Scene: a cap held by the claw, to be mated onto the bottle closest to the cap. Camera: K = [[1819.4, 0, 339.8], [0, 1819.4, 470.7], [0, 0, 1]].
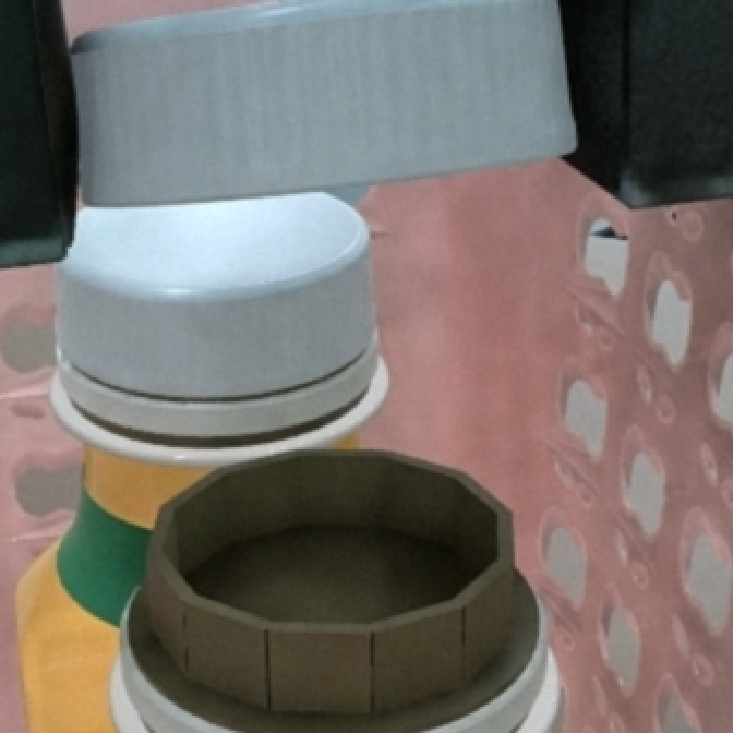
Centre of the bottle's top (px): [332, 530]
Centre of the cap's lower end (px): [329, 177]
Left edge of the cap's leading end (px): [84, 204]
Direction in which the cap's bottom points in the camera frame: [0.11, 0.97, 0.21]
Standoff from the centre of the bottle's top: 3.44 cm
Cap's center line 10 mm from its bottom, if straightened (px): [327, 51]
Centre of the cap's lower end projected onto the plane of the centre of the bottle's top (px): [334, 550]
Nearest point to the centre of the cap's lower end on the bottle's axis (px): [326, 162]
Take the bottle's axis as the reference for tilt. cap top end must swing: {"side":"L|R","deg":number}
{"side":"R","deg":6}
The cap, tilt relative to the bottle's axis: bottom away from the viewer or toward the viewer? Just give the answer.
Toward
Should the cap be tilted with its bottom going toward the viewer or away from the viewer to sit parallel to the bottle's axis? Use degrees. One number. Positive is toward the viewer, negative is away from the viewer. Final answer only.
-17
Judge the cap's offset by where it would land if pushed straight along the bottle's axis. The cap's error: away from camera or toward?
Toward the camera.
